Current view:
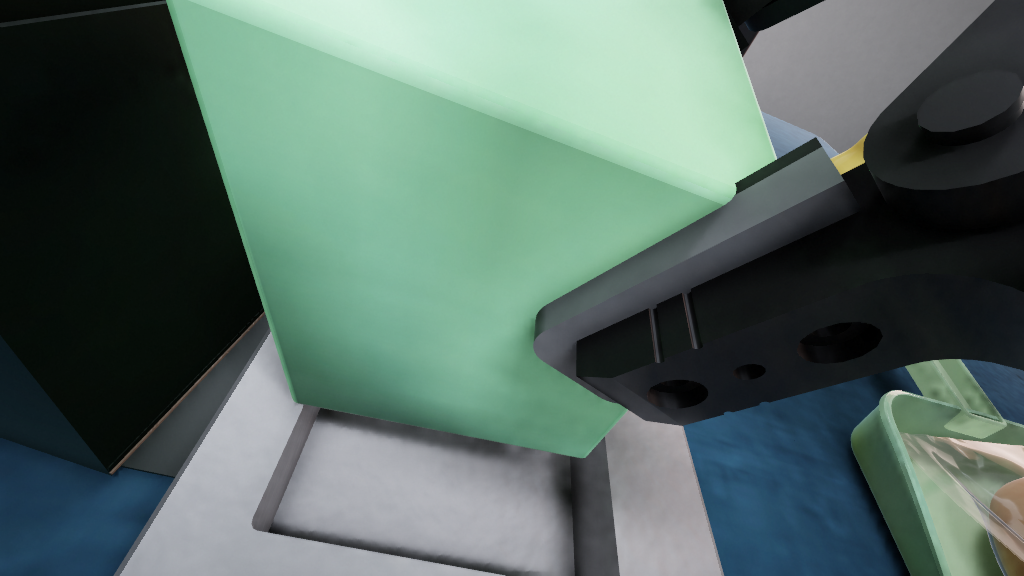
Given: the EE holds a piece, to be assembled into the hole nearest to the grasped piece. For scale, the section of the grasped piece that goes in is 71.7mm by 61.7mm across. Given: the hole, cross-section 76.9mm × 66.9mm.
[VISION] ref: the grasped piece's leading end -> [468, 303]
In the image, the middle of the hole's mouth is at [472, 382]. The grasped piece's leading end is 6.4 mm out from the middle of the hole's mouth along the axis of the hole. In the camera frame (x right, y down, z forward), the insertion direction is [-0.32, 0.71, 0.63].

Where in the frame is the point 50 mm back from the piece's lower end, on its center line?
[511, 120]

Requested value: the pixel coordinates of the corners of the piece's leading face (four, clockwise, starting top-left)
[387, 195], [579, 240], [586, 461], [285, 406]

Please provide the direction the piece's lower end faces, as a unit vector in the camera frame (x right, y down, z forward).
[-0.22, 0.66, 0.71]

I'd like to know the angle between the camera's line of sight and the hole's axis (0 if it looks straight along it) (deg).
38 degrees

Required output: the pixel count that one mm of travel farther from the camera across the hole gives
3.5

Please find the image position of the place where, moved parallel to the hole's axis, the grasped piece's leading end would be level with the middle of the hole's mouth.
[461, 320]

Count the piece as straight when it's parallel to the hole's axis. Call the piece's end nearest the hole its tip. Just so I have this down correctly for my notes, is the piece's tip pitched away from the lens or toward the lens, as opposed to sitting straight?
Away

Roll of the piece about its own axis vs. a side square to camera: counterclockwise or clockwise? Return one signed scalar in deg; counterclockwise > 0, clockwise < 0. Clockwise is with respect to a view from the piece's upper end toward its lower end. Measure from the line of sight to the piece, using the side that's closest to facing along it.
1

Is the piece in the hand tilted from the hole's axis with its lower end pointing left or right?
right

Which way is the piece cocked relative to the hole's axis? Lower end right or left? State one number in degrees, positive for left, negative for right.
-5

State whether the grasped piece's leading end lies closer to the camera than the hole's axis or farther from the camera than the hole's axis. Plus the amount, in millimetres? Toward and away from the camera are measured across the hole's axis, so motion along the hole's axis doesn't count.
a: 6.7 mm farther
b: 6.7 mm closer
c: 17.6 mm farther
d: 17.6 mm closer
c

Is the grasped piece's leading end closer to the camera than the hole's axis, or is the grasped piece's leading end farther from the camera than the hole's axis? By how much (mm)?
farther, 17.6 mm
